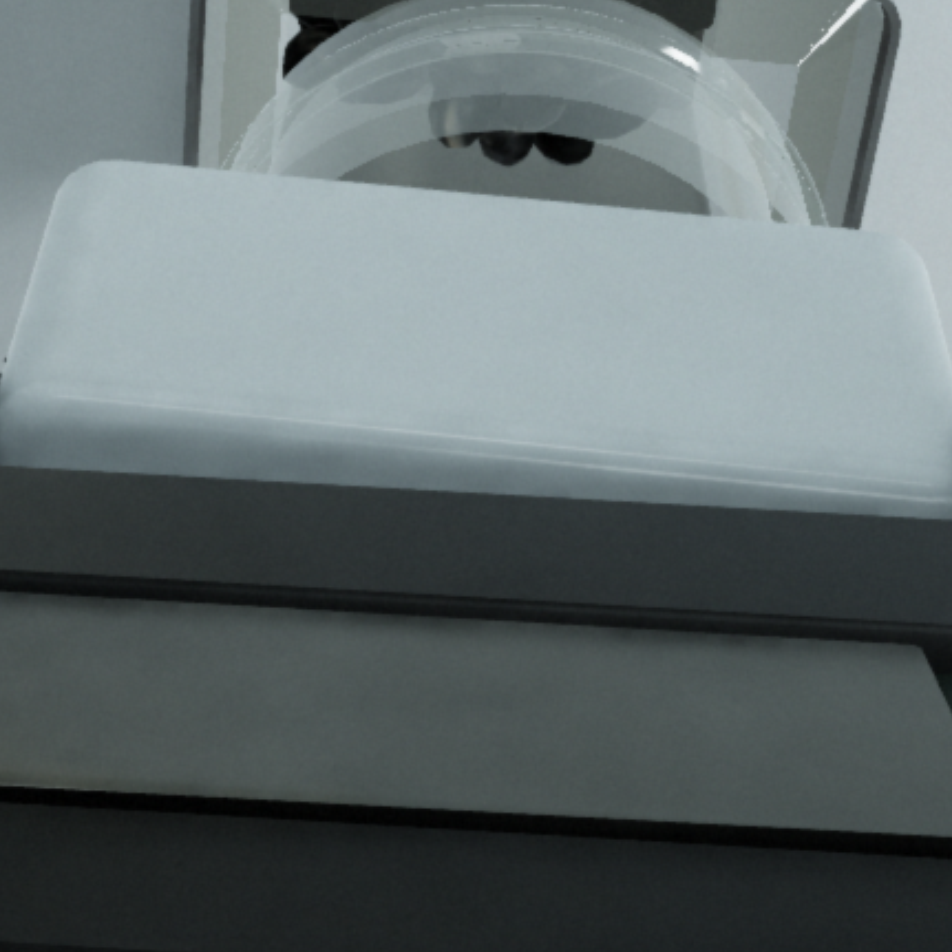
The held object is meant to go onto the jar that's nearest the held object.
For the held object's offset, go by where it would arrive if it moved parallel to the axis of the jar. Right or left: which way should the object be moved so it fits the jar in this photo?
right
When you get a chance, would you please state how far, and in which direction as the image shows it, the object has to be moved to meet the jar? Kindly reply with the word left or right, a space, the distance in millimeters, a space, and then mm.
right 4.0 mm
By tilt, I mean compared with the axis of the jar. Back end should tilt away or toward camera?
toward
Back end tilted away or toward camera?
away
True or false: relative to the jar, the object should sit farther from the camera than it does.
False
